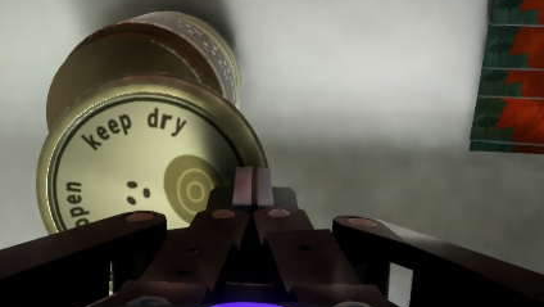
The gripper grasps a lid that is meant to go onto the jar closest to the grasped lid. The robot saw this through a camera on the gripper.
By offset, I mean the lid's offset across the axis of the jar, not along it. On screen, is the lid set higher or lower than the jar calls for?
lower
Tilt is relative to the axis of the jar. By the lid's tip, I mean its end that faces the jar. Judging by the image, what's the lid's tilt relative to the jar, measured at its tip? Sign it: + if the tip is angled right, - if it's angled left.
-3°
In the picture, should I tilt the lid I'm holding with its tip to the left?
No
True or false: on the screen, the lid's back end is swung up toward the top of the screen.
True
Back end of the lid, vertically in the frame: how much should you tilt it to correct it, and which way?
4°, down
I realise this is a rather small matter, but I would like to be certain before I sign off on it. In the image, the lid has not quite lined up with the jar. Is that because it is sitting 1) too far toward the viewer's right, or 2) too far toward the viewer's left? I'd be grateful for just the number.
1
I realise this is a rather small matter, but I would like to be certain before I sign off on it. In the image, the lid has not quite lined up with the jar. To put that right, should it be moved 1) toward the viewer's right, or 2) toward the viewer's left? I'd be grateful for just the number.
2
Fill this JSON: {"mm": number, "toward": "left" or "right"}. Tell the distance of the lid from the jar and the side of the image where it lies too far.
{"mm": 21.8, "toward": "right"}
